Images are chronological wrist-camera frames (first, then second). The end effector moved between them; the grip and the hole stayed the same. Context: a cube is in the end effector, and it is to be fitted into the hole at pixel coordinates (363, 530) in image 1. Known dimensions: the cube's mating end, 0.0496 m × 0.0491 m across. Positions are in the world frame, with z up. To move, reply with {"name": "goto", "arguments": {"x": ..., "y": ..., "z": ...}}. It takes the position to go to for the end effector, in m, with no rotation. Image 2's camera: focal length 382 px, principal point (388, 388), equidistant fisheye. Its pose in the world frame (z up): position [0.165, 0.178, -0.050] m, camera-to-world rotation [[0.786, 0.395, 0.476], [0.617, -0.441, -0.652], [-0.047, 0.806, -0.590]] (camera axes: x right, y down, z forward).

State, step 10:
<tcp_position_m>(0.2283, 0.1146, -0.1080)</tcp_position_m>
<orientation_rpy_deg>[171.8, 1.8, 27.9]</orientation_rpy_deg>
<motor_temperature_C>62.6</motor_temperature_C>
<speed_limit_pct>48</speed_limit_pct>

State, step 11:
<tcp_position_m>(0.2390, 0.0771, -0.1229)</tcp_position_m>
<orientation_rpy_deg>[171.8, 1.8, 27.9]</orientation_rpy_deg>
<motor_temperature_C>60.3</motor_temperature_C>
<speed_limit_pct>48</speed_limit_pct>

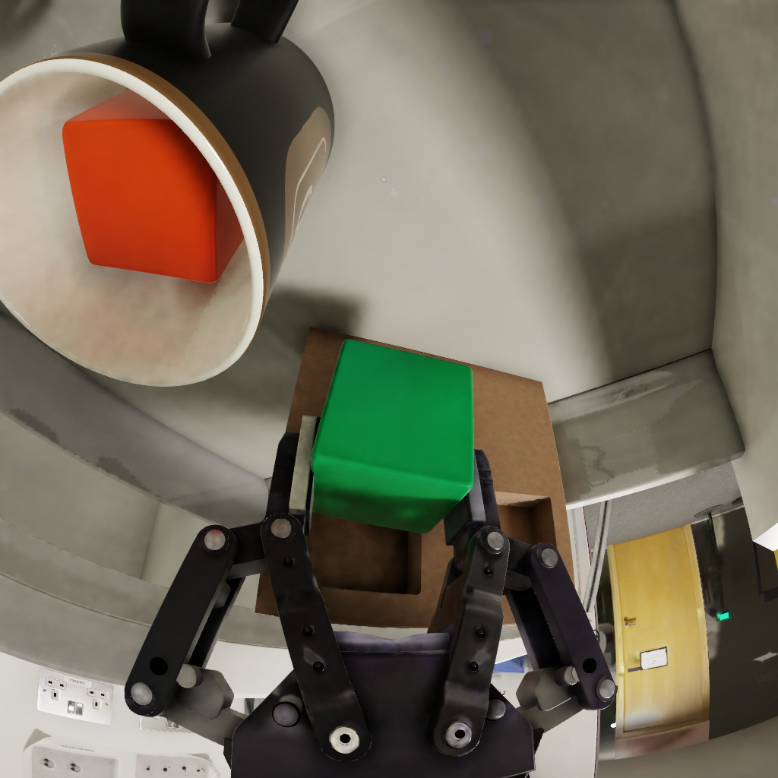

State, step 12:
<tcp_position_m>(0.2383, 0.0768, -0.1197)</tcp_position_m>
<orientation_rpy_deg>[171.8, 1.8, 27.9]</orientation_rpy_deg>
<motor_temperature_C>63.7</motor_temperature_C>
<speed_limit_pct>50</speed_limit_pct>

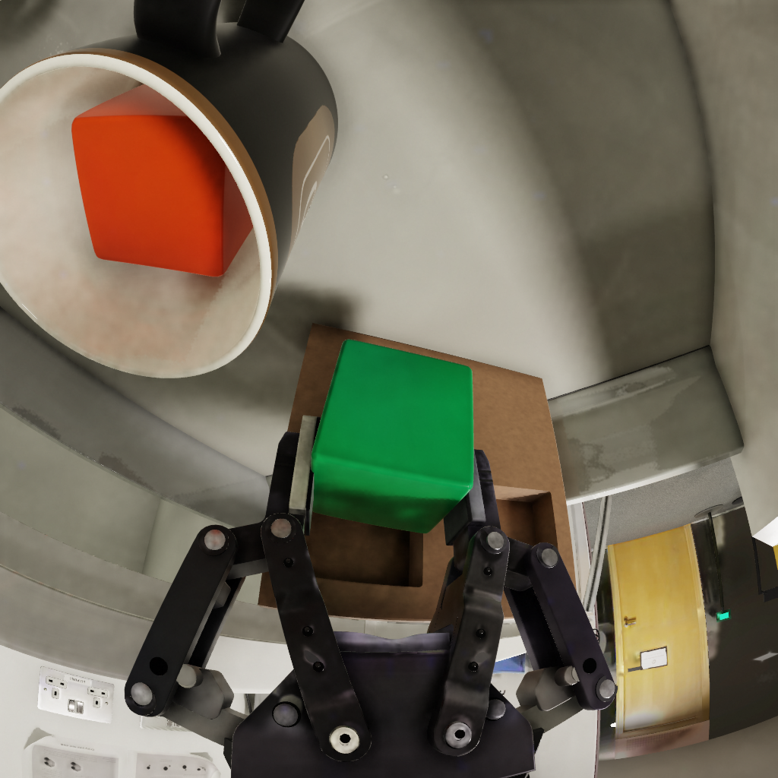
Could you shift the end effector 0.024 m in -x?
{"name": "goto", "arguments": {"x": 0.2143, "y": 0.0768, "z": -0.1197}}

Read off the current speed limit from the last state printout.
50%
